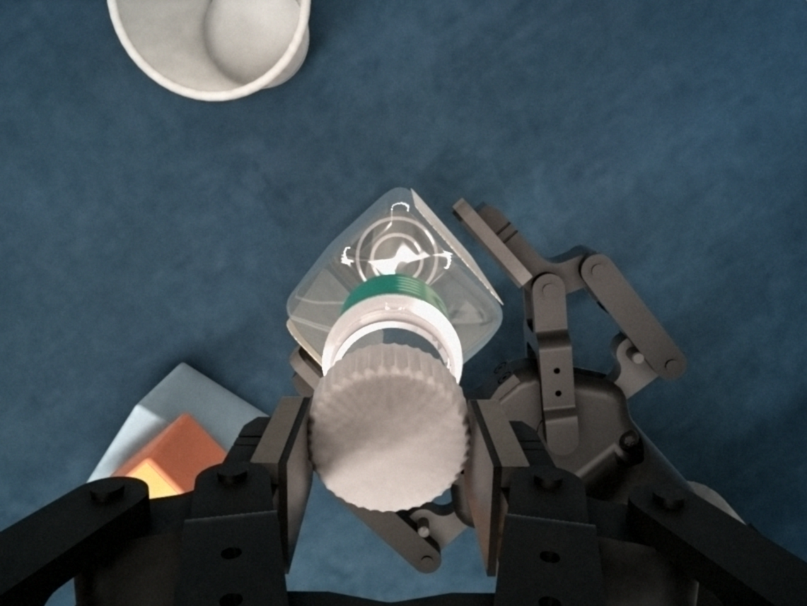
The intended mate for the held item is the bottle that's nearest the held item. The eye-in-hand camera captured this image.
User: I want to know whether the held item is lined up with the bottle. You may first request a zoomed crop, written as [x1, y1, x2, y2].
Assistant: [290, 210, 610, 530]
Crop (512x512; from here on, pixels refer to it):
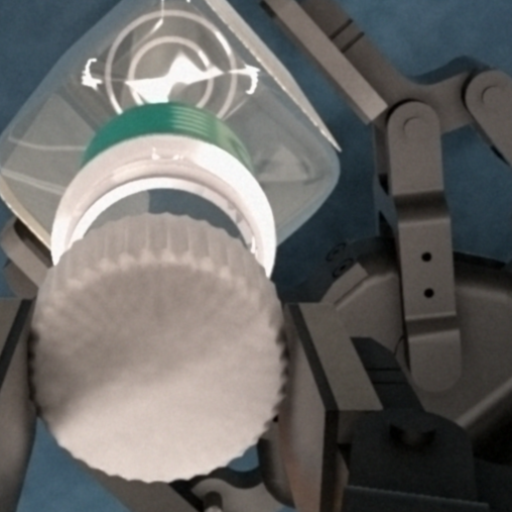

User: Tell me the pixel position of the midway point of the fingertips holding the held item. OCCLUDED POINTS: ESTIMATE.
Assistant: [159, 380]

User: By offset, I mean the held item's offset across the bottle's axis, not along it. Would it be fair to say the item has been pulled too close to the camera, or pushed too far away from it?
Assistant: pushed

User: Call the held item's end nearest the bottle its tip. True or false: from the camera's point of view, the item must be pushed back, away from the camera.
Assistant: False

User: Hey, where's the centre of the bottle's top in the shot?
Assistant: [162, 272]

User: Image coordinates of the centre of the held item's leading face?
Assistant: [157, 325]

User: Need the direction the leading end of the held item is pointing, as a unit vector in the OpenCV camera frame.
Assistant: [-0.02, -0.32, 0.95]

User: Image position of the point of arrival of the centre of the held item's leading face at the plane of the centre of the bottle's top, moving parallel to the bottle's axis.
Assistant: [158, 305]

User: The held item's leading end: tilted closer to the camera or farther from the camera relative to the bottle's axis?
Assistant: Closer

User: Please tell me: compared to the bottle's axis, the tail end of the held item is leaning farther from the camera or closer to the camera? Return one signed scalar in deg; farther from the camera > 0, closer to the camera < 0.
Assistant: 6

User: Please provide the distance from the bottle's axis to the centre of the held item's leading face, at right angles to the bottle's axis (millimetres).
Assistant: 5.4 mm
